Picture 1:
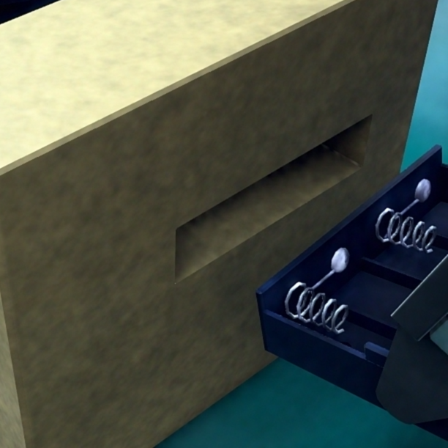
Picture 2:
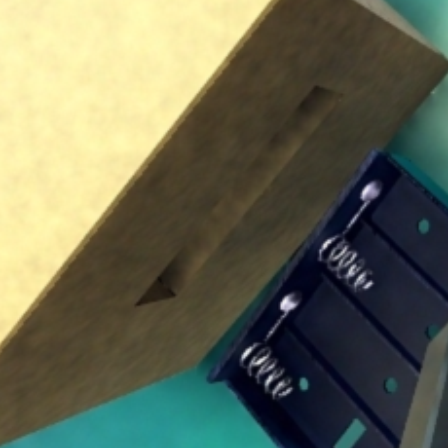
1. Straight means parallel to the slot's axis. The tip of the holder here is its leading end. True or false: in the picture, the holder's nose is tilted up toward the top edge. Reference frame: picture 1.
False
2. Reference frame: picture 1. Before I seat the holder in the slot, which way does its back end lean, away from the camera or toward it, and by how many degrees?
Toward the camera, by 7 degrees.
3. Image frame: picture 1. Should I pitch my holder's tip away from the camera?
No.
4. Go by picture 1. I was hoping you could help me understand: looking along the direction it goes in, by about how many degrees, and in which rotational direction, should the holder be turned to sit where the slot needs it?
2° clockwise
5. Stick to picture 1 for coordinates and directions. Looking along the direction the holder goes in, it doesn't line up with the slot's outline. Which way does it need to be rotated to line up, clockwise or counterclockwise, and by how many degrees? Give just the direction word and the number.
clockwise 2
